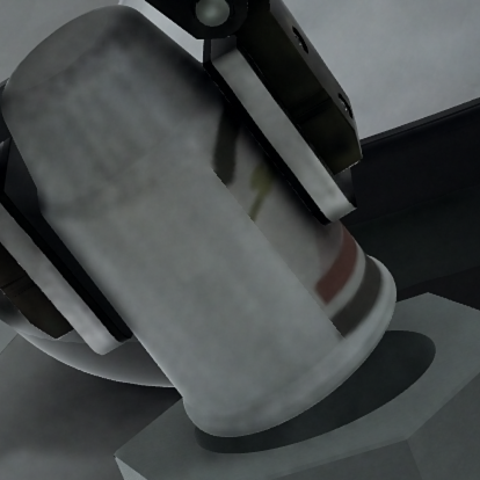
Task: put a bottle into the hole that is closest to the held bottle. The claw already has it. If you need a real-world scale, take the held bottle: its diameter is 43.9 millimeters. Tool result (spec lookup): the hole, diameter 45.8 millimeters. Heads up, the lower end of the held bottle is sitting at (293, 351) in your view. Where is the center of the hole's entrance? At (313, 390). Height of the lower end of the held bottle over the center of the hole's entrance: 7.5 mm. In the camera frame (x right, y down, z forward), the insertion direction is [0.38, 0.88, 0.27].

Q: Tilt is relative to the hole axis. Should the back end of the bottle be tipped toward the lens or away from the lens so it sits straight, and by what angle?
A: Away from the lens, 10°
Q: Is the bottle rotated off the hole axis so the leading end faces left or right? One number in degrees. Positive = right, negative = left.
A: 14
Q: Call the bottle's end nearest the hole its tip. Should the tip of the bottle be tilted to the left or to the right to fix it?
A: The tip should be tilted to the left.
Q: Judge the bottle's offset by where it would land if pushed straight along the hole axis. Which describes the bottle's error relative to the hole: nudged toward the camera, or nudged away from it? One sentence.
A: It's nudged away from the camera.
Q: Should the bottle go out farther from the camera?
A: No
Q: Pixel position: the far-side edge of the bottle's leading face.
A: (269, 303)
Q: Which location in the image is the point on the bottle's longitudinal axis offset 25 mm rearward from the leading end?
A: (215, 250)
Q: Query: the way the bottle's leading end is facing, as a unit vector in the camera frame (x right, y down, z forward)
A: [0.59, 0.71, 0.39]
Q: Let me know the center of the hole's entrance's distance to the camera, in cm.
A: 41.2 cm
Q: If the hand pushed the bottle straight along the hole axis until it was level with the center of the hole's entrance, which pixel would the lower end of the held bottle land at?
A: (308, 388)
